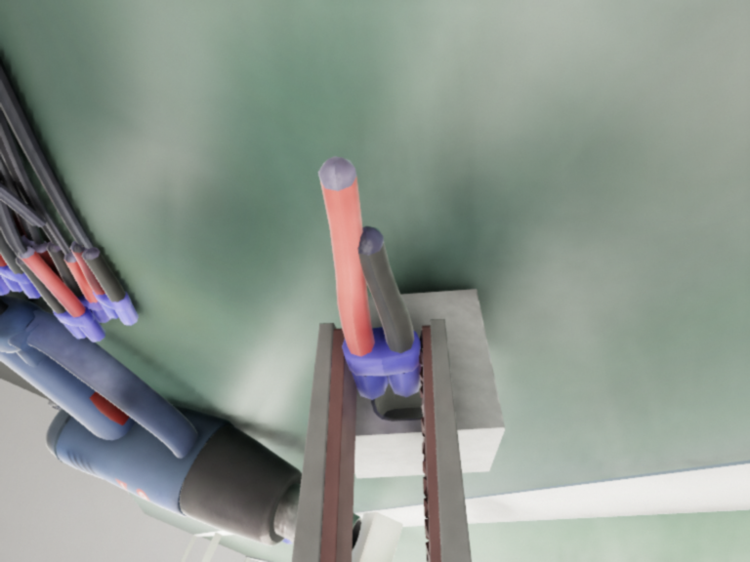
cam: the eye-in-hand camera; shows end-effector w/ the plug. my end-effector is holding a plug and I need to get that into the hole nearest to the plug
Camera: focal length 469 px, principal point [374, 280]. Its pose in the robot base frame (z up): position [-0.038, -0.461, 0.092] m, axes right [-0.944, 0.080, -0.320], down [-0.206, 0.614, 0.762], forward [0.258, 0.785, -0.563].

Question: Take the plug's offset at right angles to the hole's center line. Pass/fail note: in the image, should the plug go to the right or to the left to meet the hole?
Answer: To the right
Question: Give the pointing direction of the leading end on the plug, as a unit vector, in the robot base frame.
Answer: [-0.01, 1.00, -0.05]
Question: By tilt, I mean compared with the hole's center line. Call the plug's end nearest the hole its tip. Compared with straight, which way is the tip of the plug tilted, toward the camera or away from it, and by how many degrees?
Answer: Away from the camera, 3°
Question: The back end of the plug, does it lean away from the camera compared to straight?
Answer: No
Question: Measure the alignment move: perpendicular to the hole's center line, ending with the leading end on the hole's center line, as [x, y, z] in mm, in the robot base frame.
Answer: [-6.8, 0.0, 2.0]
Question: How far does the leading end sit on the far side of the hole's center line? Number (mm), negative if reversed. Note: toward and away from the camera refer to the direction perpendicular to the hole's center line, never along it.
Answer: 4
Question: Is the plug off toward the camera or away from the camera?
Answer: away from the camera
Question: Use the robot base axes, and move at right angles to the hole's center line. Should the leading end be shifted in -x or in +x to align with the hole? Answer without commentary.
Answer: -x
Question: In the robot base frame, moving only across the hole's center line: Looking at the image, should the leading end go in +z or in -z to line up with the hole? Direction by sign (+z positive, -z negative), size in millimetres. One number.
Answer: 2
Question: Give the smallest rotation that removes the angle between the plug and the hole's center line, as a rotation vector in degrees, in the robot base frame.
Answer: [3, 0, 0]
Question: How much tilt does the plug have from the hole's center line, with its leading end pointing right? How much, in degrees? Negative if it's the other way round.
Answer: 1
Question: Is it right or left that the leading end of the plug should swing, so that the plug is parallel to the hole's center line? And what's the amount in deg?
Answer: 1° left
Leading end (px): [388, 384]
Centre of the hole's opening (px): [411, 399]
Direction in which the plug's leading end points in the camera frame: [0.10, 0.57, 0.81]
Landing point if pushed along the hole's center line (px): [389, 386]
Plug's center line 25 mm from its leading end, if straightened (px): [382, 336]
